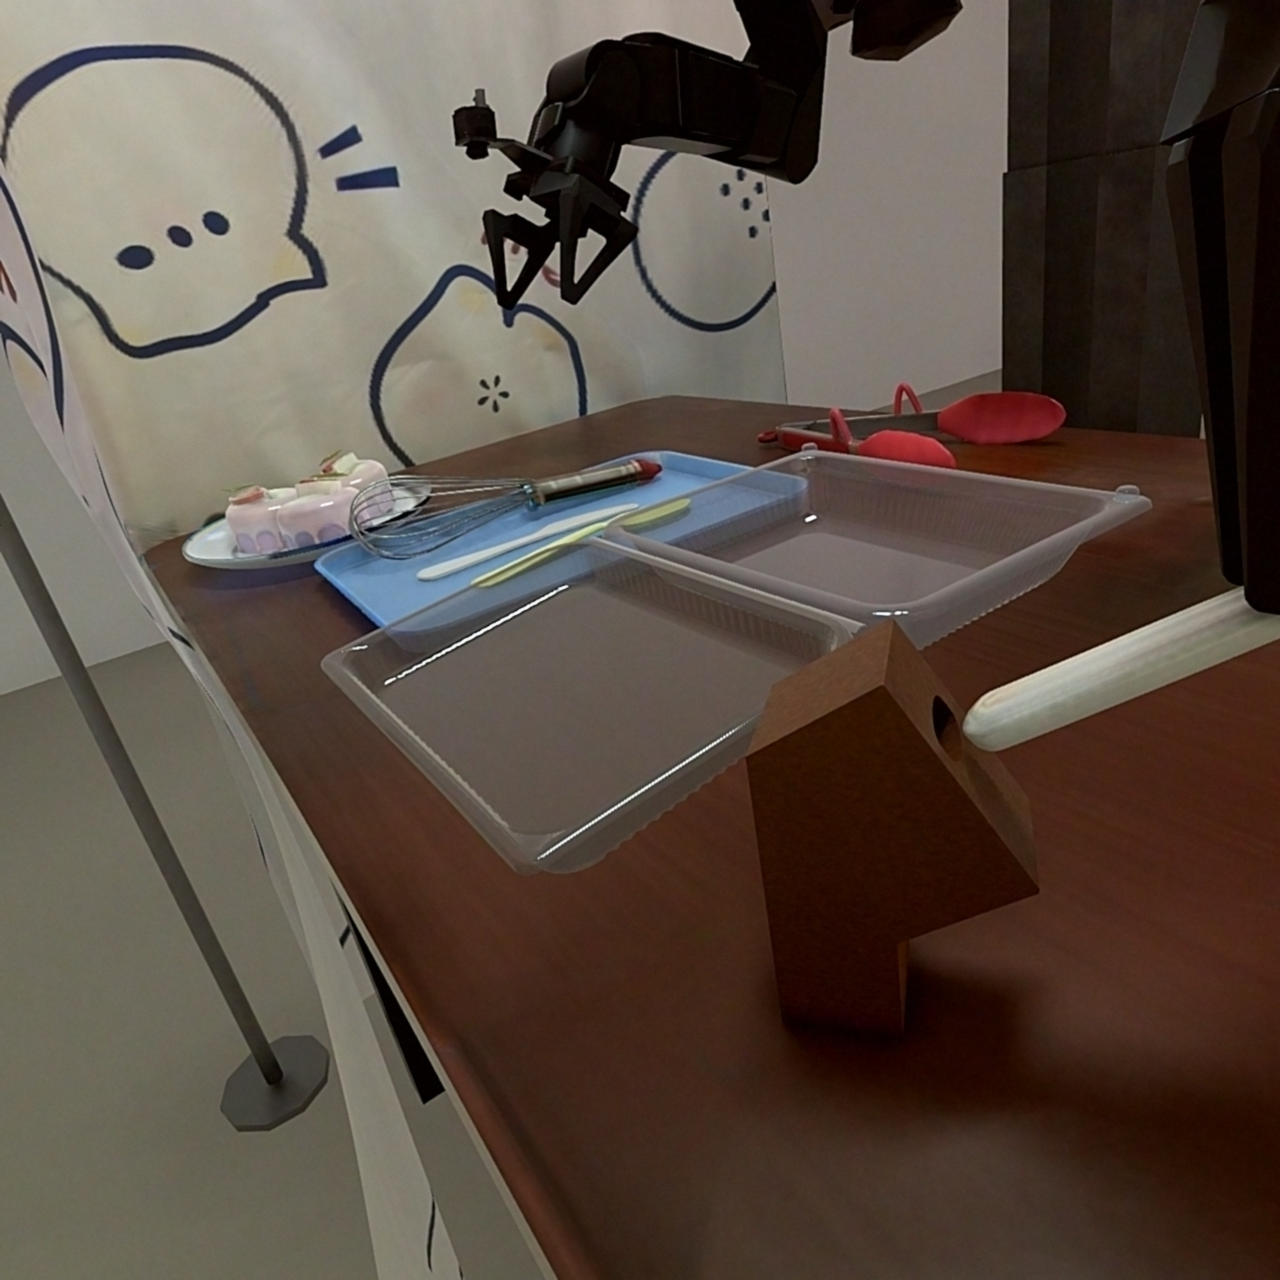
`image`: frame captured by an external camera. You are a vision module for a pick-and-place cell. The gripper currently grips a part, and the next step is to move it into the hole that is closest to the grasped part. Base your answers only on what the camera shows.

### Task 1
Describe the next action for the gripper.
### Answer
Tilt the part's tail end 3° up in the image and 6° away from the camera, pivoting on its leading end. Shift the part 2 mm up in the image and 1 mm towards the camera. Then slide it straight in.

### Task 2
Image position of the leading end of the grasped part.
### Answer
(967, 731)

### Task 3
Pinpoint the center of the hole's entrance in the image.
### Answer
(947, 728)

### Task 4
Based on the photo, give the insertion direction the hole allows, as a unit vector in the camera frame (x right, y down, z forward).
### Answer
[-0.72, 0.48, 0.50]

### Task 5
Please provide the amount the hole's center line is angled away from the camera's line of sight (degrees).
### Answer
74

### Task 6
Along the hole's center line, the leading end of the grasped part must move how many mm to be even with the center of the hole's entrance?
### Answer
3 mm

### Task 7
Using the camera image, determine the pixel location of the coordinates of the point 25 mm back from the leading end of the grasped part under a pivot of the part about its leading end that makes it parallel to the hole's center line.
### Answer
(1076, 679)

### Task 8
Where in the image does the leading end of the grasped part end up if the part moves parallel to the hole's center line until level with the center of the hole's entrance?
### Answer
(954, 737)
